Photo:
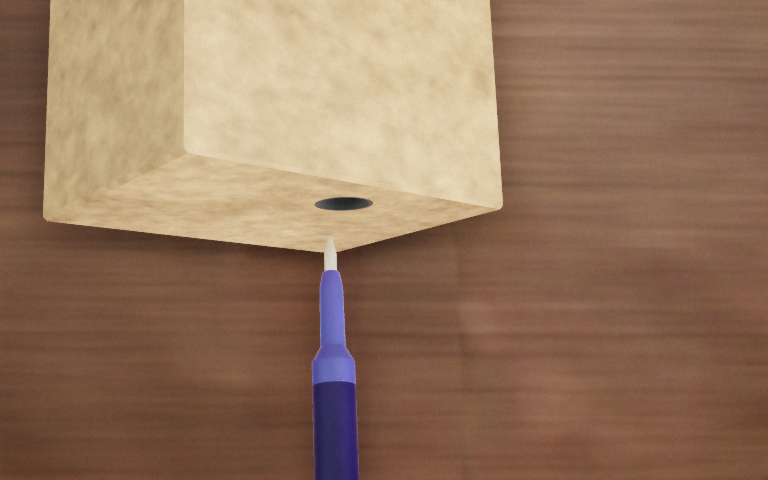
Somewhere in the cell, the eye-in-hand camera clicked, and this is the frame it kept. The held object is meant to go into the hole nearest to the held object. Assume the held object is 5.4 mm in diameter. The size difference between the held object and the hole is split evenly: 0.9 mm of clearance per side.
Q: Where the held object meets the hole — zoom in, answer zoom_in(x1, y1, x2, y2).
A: zoom_in(210, 140, 530, 460)
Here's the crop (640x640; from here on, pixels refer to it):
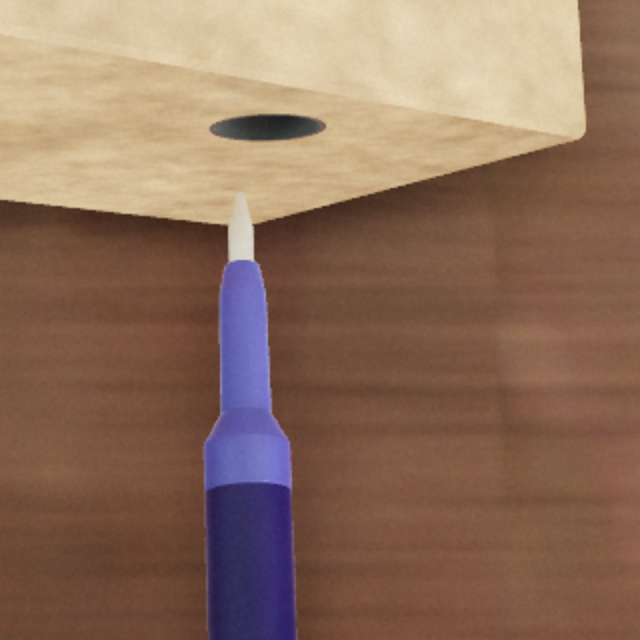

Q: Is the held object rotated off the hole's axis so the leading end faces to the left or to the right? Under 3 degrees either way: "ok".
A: ok

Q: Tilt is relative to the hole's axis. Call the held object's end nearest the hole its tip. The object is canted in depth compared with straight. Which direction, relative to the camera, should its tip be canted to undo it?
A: Toward the camera

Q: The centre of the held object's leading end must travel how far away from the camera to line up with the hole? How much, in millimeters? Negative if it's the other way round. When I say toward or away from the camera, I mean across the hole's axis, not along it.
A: 3

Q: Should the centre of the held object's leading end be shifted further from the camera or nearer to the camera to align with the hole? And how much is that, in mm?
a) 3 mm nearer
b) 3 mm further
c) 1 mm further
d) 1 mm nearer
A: b

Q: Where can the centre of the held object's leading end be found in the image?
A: (239, 193)

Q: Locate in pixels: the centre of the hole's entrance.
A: (267, 128)

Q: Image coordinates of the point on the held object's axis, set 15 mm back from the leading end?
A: (245, 414)

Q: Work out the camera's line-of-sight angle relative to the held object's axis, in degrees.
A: 67.6 degrees

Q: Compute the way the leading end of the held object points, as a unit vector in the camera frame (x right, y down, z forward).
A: [-0.05, -0.93, 0.38]

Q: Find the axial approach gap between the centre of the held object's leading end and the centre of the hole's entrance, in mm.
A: 5 mm

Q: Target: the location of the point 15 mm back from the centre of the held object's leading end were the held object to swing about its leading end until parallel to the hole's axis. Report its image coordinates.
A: (245, 422)

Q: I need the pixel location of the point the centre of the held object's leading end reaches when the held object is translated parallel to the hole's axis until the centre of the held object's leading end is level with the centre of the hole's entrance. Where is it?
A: (237, 119)

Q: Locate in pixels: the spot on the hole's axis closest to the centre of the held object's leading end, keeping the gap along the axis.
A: (270, 200)
